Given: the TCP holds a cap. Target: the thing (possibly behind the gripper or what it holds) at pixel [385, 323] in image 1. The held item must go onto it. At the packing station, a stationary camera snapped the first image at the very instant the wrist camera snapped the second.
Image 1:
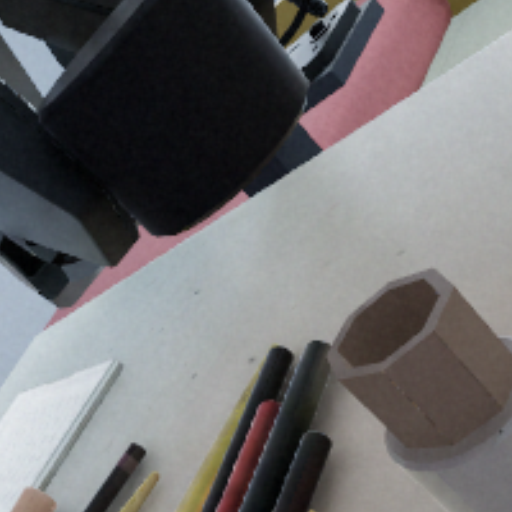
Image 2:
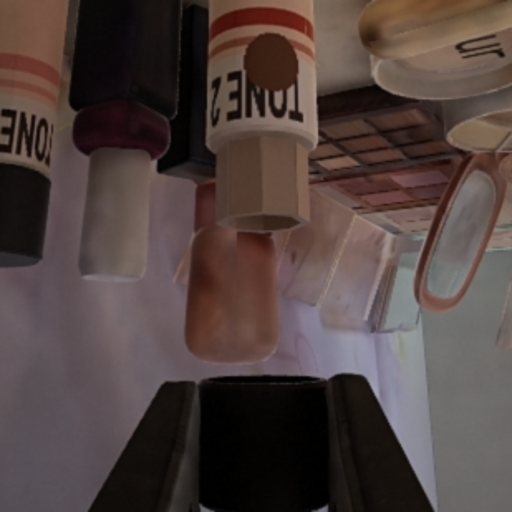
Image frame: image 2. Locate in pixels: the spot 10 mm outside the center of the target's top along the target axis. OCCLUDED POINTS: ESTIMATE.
(263, 286)
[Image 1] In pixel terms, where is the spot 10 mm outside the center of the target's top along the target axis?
(325, 259)
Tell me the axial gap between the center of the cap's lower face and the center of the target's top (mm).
23.7 mm
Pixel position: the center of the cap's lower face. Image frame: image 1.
(227, 162)
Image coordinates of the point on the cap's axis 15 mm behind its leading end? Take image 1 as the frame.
(116, 37)
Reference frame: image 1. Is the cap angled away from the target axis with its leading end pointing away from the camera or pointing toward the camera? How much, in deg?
Away, 4°
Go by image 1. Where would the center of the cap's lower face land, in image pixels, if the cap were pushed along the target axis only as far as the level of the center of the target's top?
(377, 322)
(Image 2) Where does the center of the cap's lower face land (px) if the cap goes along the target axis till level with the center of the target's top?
(262, 221)
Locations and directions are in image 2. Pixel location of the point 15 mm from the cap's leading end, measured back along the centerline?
(264, 491)
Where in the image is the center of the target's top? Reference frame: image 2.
(262, 223)
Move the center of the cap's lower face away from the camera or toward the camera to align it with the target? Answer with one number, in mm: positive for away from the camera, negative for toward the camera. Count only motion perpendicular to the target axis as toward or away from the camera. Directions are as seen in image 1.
-1.4
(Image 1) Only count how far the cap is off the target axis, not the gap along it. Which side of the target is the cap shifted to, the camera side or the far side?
The far side, 1.4 mm.
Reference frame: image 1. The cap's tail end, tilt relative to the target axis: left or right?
Right
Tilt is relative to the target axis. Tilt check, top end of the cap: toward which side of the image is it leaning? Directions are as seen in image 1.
Right
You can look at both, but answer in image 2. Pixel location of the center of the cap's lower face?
(263, 379)
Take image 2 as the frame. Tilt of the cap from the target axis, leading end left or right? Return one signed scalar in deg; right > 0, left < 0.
0
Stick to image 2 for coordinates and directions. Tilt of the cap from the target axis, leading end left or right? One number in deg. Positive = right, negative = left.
0
